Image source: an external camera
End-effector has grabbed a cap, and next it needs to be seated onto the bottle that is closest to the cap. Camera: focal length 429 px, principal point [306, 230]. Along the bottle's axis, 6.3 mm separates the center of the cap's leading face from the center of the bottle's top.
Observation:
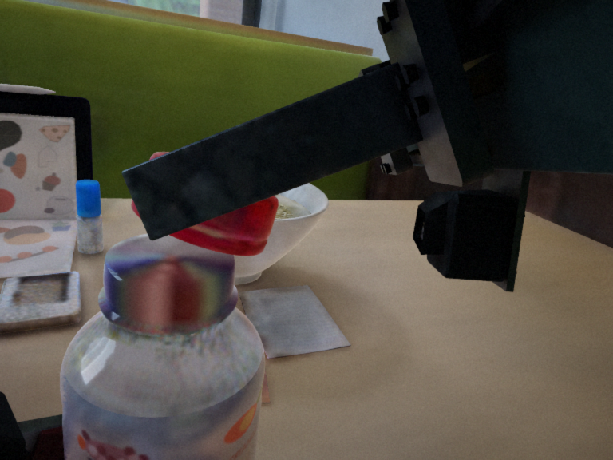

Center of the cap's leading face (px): [200, 227]
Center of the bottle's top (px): [172, 255]
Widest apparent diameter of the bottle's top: 130 px
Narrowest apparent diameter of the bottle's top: 54 px
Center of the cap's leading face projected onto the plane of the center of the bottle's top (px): [199, 245]
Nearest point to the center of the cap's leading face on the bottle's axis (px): [173, 235]

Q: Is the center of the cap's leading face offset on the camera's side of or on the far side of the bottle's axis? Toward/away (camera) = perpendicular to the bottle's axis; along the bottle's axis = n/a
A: Far side

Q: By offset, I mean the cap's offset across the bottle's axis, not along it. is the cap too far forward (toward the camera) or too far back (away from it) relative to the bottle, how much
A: too far back, 7.4 mm

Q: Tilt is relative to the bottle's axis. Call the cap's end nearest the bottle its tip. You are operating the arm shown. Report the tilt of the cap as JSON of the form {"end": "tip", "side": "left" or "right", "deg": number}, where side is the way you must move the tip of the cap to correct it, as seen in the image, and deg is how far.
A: {"end": "tip", "side": "right", "deg": 17}

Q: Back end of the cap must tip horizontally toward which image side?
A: Left

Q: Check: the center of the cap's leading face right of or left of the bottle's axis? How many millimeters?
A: Right, 7.6 mm

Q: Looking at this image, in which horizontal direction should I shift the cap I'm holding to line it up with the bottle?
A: To the left.

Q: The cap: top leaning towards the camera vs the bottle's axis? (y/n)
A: No

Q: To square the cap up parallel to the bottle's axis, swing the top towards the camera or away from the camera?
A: Towards
